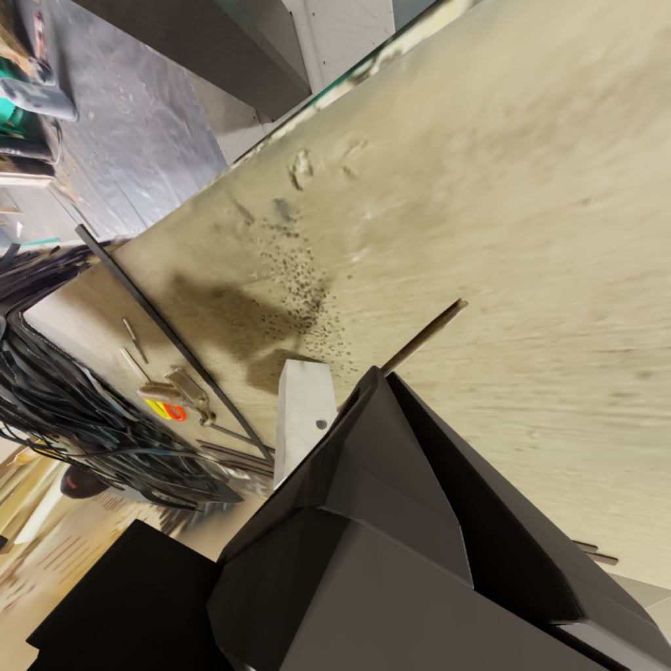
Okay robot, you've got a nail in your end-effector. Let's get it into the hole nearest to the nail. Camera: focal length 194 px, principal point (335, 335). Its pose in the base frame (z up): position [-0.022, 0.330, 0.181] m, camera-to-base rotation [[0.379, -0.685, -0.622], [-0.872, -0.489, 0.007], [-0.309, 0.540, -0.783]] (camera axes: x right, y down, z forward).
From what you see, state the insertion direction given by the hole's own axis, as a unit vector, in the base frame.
[-1.00, 0.00, 0.00]
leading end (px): (339, 410)
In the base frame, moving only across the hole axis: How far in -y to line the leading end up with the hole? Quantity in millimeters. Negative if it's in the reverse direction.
-2.8
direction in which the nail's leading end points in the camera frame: [-0.42, 0.63, 0.65]
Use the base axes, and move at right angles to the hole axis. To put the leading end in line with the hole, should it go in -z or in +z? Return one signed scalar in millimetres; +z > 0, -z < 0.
-3.4
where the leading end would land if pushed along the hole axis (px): (323, 429)
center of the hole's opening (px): (321, 423)
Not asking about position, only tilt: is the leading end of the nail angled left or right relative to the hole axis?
left
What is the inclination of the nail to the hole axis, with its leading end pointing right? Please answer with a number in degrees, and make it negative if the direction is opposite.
-2.6
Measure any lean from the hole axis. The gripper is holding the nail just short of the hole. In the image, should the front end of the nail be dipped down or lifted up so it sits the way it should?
down
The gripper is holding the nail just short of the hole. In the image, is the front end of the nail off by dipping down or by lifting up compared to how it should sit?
up
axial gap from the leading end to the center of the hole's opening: 31.5 mm
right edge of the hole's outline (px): (327, 424)
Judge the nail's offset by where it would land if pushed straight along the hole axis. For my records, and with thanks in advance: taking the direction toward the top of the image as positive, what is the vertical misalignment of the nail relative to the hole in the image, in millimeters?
-4.2 mm
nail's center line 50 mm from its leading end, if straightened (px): (379, 365)
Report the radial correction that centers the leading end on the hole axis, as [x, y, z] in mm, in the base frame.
[0.0, 2.8, -3.4]
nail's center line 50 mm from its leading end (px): (384, 371)
